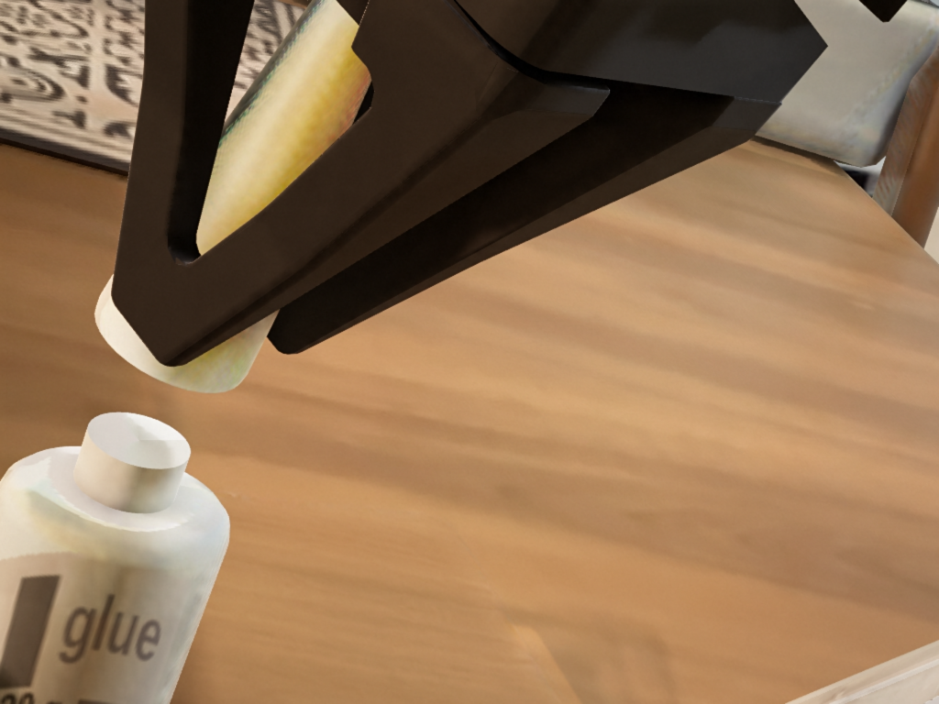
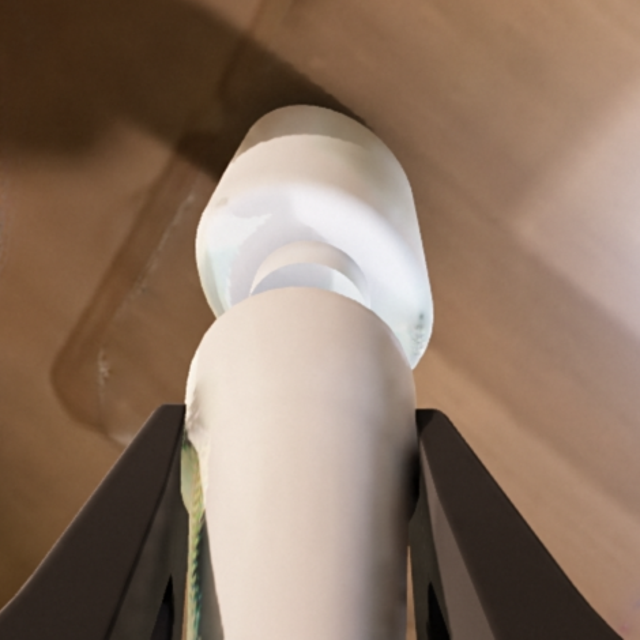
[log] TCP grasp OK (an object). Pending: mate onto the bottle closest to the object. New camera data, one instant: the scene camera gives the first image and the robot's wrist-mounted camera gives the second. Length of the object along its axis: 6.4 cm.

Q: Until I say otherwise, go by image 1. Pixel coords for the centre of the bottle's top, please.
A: [139, 440]
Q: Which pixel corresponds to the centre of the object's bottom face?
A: [170, 342]
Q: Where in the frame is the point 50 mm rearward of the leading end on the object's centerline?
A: [328, 57]
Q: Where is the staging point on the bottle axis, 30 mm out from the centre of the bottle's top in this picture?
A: [197, 263]
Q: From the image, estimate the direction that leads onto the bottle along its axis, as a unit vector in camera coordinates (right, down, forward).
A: [-0.34, 0.86, 0.38]
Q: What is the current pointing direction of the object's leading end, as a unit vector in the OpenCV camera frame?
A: [-0.49, 0.77, 0.41]
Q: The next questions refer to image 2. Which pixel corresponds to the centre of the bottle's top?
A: [306, 323]
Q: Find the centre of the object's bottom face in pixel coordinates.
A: [301, 382]
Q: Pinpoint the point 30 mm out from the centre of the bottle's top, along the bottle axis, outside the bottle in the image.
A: [286, 458]
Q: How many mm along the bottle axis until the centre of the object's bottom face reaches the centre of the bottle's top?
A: 16.4 mm
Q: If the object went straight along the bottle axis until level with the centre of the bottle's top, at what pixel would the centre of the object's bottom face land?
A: [310, 319]
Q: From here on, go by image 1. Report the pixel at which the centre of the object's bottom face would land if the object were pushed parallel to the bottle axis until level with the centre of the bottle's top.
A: [139, 437]
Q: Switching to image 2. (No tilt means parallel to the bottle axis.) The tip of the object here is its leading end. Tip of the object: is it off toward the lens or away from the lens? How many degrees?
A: Toward the lens, 9.5°
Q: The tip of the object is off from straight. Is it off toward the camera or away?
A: toward
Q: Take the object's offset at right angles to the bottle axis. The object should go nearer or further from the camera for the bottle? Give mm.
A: Further, 0.7 mm.
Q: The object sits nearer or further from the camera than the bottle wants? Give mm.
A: Nearer, 0.7 mm.
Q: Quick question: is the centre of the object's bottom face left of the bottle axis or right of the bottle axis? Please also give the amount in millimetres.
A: Right, 0.4 mm
